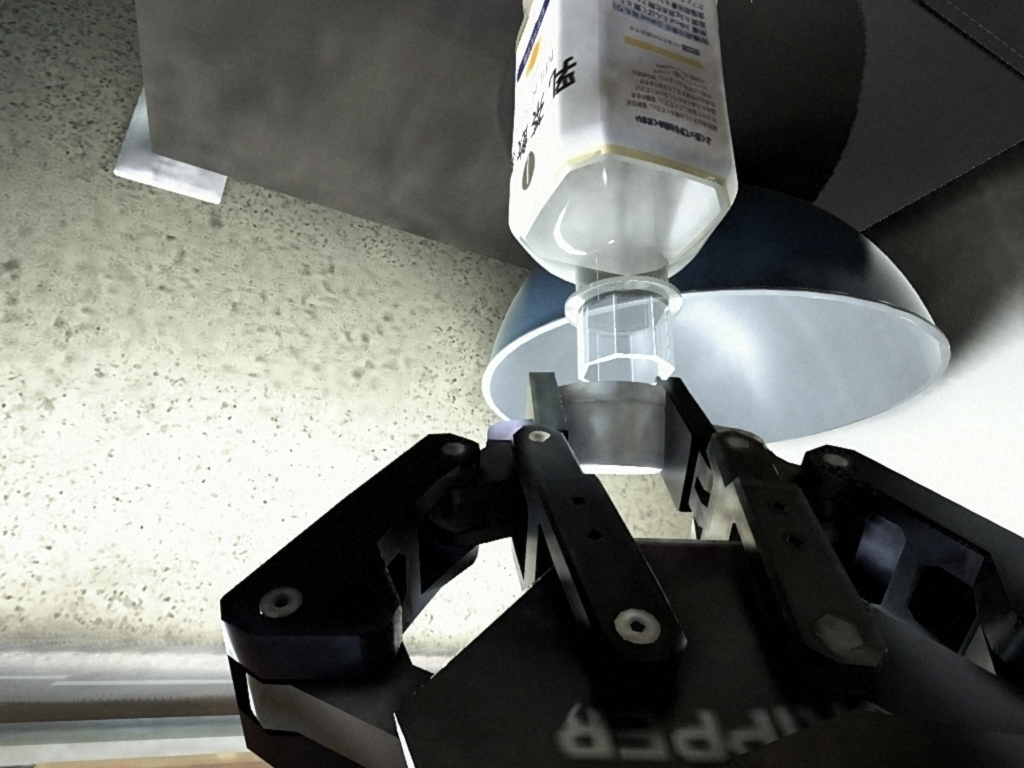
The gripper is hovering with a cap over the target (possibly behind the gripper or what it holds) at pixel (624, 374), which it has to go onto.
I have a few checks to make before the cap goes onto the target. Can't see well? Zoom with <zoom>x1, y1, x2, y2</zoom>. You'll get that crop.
<zoom>540, 310, 740, 510</zoom>
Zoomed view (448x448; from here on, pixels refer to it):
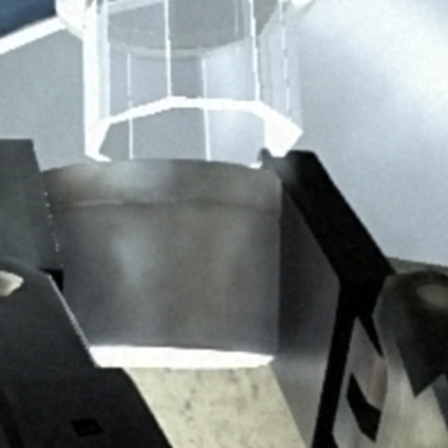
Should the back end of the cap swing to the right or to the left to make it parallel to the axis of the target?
Right
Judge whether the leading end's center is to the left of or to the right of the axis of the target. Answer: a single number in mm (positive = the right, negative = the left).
-5.0
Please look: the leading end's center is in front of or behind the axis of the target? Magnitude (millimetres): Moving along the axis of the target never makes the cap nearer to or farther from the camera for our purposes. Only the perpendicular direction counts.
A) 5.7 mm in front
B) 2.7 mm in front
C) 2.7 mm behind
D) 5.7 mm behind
C
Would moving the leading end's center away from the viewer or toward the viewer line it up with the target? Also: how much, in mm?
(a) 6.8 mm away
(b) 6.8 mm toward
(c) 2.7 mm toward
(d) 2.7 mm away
c
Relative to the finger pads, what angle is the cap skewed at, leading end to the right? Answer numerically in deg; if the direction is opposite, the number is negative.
0
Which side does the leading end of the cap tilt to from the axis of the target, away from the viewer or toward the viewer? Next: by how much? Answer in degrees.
10° toward
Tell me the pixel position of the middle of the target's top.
x=190, y=143
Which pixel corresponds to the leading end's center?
x=150, y=183
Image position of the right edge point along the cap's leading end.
x=282, y=182
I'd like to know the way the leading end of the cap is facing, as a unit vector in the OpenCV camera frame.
[0.03, -0.98, 0.20]
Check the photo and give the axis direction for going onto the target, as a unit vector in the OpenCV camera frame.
[0.03, -0.93, 0.37]
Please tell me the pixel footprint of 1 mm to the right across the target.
8.3
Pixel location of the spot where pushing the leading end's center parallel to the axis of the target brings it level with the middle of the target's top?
x=149, y=153
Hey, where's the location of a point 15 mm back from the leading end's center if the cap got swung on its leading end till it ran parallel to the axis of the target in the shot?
x=153, y=300
